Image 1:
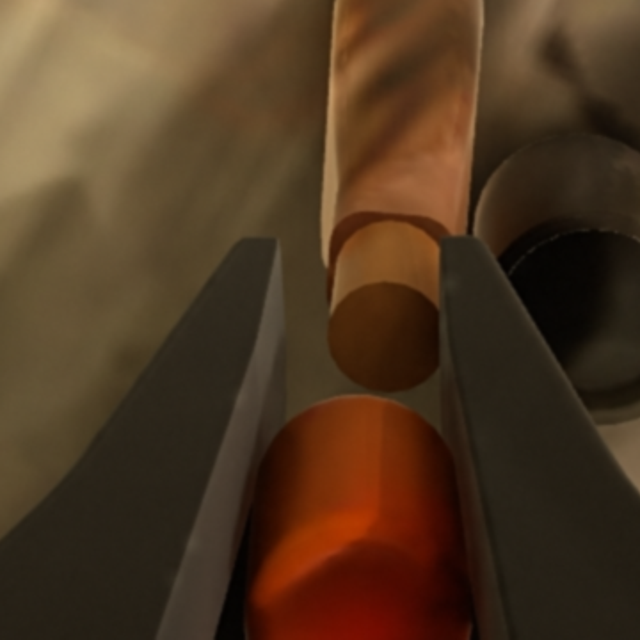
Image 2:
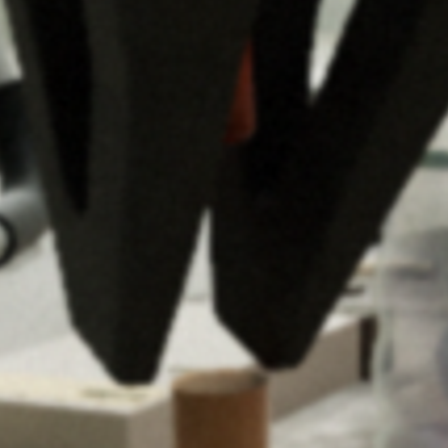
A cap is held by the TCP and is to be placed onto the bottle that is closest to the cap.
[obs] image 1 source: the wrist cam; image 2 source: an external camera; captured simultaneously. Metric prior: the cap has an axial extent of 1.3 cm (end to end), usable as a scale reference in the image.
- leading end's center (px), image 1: (358, 487)
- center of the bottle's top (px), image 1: (386, 337)
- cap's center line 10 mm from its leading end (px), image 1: (357, 593)
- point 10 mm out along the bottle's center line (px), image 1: (381, 420)
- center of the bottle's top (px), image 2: (220, 381)
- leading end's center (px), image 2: (187, 140)
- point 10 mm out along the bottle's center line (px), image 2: (217, 275)
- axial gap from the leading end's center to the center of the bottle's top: 22.3 mm
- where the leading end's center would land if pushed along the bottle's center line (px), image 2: (194, 372)
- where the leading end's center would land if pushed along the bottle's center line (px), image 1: (375, 287)
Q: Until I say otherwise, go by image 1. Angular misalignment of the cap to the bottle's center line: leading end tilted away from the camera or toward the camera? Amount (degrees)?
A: away, 7°
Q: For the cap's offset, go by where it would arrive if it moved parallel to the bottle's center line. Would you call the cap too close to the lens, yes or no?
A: Yes
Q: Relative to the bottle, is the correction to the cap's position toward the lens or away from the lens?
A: Away from the lens
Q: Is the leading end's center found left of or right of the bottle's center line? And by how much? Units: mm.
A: left, 1.2 mm
